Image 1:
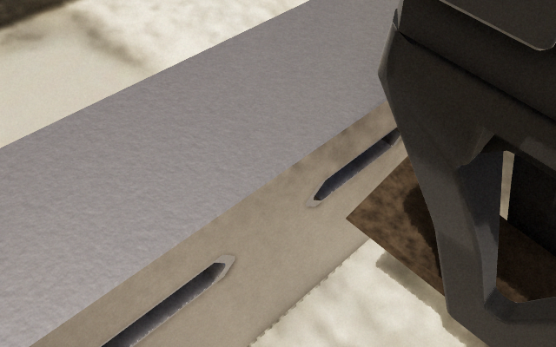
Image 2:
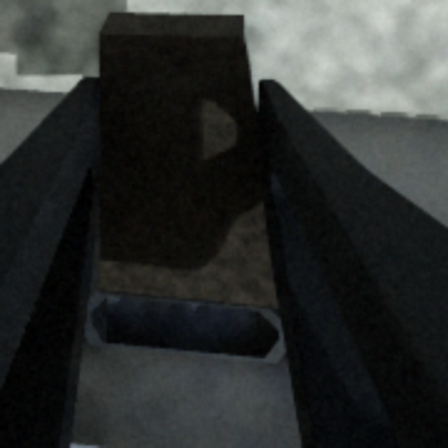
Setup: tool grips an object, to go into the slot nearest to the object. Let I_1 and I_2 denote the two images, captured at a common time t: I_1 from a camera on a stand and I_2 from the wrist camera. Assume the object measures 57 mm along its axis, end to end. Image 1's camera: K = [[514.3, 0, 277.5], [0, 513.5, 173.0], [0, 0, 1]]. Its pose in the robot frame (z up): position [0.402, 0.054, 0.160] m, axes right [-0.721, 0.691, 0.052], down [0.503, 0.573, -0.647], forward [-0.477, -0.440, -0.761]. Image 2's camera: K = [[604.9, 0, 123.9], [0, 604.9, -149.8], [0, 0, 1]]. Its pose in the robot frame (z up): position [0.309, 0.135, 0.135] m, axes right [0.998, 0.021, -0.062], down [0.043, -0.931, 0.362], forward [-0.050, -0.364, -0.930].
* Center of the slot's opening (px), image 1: (360, 162)
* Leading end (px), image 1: (381, 181)
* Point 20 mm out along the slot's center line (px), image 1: (421, 207)
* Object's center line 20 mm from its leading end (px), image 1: (444, 231)
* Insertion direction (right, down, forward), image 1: [-0.69, -0.57, 0.44]
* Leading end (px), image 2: (188, 297)
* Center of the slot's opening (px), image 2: (184, 326)
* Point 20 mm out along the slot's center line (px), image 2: (190, 255)
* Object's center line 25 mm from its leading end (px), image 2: (183, 182)
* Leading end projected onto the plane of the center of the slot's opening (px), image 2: (186, 322)
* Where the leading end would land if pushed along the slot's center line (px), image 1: (359, 164)
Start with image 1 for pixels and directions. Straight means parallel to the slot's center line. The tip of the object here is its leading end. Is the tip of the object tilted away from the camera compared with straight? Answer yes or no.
no
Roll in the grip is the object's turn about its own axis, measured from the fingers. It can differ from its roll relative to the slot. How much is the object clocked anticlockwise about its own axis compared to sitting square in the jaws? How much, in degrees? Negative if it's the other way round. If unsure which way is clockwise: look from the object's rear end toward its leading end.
-5.9
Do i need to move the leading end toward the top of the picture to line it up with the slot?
Yes
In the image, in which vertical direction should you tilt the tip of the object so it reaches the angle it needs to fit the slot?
Down
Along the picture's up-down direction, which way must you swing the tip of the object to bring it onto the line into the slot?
Downward
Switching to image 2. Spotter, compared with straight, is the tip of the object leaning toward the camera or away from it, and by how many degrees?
Toward the camera, 8.8°
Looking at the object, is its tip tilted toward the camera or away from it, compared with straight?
toward
